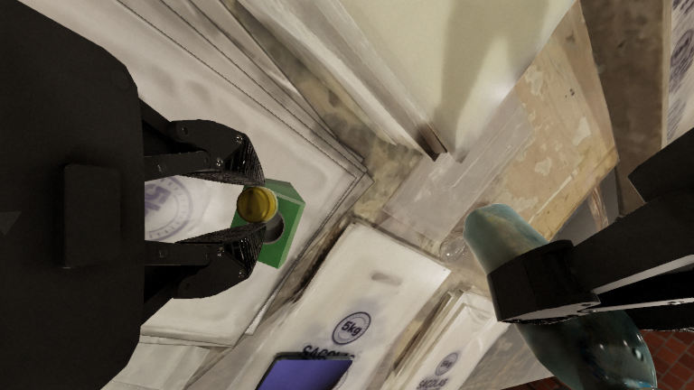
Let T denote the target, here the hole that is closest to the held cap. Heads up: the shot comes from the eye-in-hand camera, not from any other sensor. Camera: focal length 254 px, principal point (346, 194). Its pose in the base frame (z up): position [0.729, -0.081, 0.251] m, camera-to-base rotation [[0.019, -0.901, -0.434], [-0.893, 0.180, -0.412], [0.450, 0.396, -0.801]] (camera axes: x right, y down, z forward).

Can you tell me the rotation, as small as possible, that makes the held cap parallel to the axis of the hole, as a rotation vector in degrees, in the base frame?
[2, -4, 2]
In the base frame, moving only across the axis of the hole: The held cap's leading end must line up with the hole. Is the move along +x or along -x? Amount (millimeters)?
-x, 15 mm
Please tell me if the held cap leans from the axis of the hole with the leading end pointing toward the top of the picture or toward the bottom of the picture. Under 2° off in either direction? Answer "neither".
down
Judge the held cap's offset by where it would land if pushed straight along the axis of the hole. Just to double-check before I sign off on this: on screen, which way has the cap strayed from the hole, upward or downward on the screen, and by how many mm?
Upward, 17 mm
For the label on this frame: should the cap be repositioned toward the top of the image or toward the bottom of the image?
Bottom
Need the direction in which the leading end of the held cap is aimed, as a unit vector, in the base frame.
[-0.45, -0.51, -0.73]
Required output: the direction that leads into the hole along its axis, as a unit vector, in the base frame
[-0.38, -0.50, -0.78]
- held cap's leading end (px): (261, 204)
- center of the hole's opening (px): (266, 225)
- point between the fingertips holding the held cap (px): (260, 204)
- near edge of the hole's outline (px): (282, 220)
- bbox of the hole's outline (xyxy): [248, 207, 283, 242]
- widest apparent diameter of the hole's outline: 36 px
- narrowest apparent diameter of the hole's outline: 34 px
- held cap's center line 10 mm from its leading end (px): (255, 204)
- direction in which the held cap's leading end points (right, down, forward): [0.12, 0.03, 0.99]
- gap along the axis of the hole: 3 mm
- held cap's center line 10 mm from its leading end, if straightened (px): (255, 205)
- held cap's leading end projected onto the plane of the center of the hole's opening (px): (263, 204)
